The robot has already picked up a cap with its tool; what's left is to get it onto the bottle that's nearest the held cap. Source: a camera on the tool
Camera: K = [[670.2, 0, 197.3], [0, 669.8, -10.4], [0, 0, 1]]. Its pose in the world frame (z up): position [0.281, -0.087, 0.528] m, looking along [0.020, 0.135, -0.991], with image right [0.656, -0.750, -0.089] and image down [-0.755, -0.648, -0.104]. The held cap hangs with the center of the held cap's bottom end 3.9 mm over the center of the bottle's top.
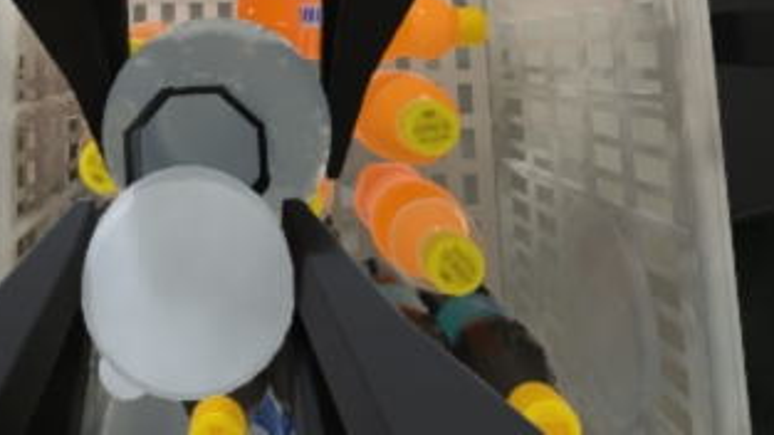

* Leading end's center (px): (188, 263)
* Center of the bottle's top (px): (194, 159)
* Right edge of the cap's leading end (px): (285, 263)
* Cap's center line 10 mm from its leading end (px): (188, 285)
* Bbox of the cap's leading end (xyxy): [91, 164, 285, 364]
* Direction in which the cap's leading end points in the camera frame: [-0.01, 0.09, 1.00]
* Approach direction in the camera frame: [0.09, 0.10, 0.99]
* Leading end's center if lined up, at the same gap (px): (192, 162)
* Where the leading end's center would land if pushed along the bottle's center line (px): (191, 256)

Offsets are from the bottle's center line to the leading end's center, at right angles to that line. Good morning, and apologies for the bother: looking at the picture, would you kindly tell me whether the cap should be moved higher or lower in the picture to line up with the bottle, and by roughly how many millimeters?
Higher, by 15.1 mm

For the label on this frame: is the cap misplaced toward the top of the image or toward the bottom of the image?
Bottom

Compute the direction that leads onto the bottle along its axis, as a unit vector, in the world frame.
[0.00, 0.00, -1.00]

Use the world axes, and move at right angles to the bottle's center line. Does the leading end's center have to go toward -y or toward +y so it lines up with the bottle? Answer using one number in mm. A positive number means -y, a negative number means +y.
-9.5

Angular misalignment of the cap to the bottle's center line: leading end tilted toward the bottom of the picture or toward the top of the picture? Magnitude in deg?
1° up

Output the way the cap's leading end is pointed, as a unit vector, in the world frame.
[-0.05, 0.08, -1.00]

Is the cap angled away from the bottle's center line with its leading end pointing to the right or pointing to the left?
Left

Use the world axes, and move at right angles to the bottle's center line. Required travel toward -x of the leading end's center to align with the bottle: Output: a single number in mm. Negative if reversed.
-11.8

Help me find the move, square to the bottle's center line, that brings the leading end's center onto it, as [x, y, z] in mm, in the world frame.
[11.8, 9.5, 0.0]
